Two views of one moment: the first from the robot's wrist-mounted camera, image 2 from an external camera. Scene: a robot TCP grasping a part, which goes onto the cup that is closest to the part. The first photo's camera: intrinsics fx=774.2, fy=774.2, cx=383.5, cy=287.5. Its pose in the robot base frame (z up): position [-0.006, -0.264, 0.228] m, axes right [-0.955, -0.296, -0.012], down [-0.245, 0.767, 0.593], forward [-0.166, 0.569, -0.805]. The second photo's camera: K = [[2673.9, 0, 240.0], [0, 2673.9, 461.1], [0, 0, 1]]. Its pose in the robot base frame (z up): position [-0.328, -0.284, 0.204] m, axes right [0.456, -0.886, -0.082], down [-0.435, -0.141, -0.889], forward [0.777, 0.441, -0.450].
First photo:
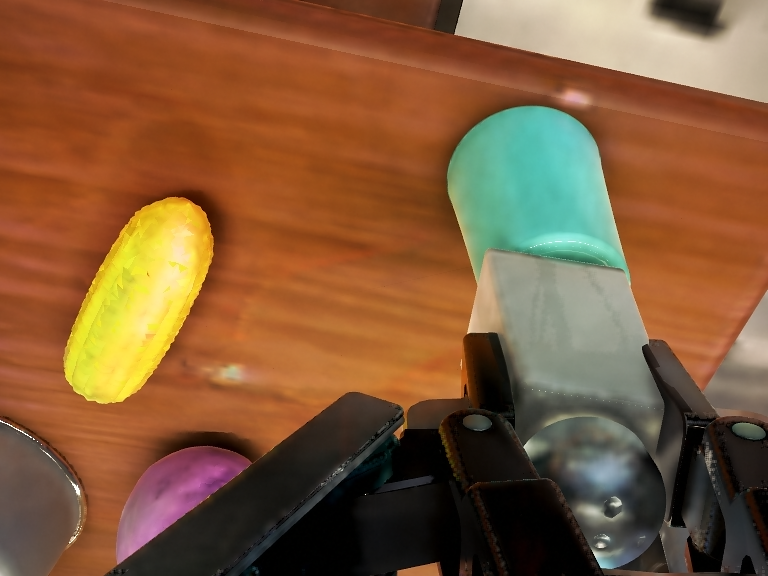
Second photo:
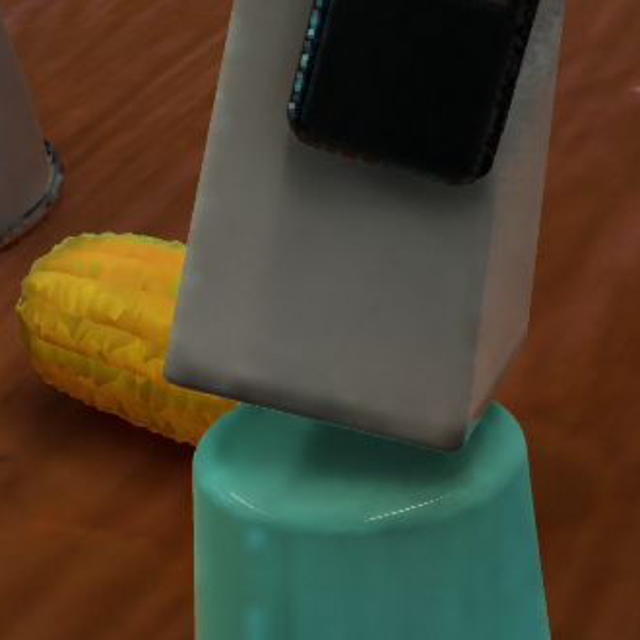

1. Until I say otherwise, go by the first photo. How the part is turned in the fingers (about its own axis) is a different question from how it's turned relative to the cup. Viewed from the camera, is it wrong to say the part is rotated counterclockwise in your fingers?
Yes
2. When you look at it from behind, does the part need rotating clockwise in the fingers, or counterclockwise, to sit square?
counterclockwise
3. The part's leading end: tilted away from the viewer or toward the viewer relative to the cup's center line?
away
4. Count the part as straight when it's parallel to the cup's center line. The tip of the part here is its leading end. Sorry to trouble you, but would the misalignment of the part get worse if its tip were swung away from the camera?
Yes
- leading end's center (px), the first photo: (539, 318)
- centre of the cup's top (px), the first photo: (557, 299)
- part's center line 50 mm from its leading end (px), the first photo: (571, 435)
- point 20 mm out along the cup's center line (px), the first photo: (571, 349)
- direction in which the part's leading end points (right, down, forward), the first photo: [0.06, -0.42, 0.90]
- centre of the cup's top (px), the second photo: (357, 437)
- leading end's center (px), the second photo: (348, 366)
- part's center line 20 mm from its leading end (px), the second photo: (373, 204)
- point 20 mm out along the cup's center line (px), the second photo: (346, 277)
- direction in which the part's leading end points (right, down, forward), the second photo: [-0.12, 0.89, 0.44]
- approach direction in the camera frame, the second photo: [0.08, 0.89, 0.45]
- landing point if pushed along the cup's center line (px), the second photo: (352, 416)
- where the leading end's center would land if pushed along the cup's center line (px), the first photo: (535, 302)
